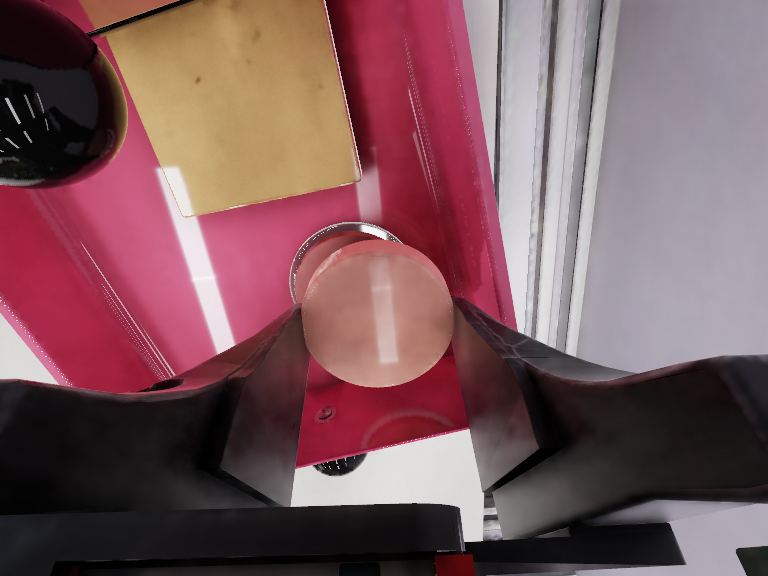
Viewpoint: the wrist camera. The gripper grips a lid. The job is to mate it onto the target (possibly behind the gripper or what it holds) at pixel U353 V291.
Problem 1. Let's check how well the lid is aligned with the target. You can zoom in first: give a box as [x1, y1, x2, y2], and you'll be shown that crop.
[230, 200, 490, 460]
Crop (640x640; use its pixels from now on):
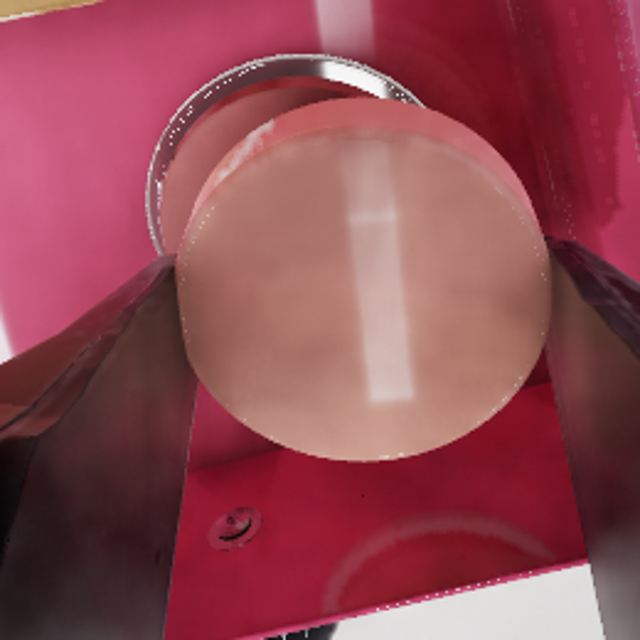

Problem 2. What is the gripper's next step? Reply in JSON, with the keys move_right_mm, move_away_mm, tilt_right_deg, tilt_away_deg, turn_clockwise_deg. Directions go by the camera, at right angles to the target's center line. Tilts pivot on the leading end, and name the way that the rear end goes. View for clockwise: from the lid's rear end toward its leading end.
{"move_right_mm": -9.9, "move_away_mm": -1.4, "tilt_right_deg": 1, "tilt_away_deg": 1, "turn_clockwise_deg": 0}
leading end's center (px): (363, 267)
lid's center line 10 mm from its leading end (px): (363, 298)
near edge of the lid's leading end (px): (373, 96)
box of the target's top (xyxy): [160, 87, 447, 346]
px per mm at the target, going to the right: 6.0
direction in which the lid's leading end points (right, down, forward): [-0.02, -0.40, 0.91]
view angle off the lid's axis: 26.9°
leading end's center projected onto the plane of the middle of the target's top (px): (363, 235)
